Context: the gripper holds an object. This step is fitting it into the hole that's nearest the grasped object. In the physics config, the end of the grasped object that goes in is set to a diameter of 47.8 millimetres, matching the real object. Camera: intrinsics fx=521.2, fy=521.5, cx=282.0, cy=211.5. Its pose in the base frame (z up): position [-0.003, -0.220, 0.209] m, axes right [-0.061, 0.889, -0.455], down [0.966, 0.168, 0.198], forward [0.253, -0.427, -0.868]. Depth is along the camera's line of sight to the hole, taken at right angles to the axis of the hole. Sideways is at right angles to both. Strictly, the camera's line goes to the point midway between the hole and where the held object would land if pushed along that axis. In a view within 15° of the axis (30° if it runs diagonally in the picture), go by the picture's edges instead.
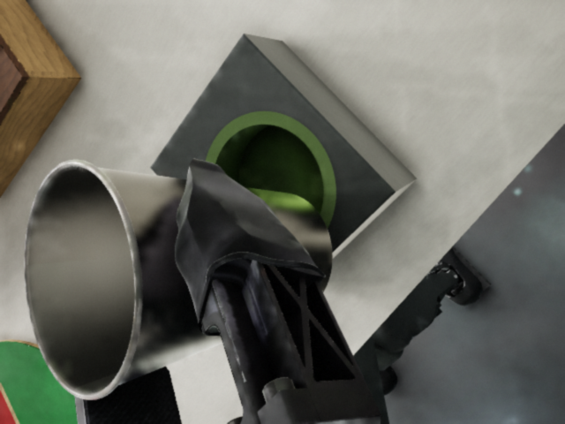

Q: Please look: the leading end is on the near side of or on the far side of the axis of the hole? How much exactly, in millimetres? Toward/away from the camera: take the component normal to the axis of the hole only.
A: 2.4 mm to the near side
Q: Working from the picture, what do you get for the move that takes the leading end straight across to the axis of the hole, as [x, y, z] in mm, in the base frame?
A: [-20.7, -15.5, 0.0]
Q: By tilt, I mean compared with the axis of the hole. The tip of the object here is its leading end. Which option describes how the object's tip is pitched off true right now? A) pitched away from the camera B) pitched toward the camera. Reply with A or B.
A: B
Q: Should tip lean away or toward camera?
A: away
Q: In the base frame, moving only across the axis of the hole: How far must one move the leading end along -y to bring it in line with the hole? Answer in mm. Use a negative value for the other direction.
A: 15.5
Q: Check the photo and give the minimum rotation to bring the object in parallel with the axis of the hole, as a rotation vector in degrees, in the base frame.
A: [-16, 7, 0]
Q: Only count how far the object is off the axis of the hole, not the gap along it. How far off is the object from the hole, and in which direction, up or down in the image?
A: 25.7 mm down
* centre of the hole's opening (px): (265, 188)
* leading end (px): (286, 252)
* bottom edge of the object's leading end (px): (301, 311)
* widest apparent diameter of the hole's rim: 126 px
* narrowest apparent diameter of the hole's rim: 108 px
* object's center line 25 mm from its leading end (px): (236, 258)
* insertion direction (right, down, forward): [0.45, -0.20, 0.87]
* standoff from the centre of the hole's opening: 9.8 mm
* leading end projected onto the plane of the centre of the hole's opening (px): (297, 245)
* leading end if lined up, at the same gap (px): (252, 192)
